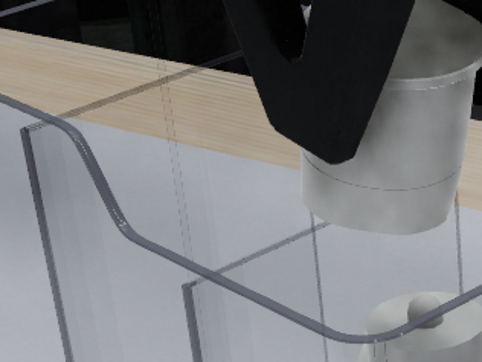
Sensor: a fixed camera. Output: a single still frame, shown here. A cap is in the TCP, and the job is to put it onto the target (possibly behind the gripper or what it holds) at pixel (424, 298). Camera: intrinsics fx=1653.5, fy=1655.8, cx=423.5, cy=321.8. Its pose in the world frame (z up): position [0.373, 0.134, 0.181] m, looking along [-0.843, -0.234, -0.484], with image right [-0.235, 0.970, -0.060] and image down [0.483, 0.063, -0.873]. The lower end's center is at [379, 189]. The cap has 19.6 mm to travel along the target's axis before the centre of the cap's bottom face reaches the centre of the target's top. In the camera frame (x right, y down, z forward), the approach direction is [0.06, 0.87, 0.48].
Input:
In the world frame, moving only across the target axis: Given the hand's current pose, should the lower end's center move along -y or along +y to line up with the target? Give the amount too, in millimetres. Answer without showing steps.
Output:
4.9 mm +y

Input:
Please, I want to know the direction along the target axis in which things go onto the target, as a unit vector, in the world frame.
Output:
[0.00, 0.00, -1.00]

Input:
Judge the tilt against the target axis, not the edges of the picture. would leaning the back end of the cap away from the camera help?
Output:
yes

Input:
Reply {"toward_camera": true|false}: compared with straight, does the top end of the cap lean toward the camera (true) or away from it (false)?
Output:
{"toward_camera": true}

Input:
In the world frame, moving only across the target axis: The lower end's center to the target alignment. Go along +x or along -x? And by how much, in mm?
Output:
3.2 mm -x

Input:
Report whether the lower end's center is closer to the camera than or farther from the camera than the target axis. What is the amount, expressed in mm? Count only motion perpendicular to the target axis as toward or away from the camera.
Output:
1.7 mm closer

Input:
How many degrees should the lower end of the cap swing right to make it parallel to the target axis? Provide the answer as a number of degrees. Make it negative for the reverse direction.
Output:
+8.1

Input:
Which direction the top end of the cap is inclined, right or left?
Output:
It is inclined to the right.

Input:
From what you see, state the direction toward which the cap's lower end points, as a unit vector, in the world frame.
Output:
[-0.11, -0.18, -0.98]

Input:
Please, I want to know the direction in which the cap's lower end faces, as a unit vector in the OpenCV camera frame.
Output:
[-0.09, 0.79, 0.61]

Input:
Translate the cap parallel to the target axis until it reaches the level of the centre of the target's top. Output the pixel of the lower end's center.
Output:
[388, 306]

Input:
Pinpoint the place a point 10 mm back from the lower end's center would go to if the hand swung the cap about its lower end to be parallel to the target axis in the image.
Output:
[374, 127]
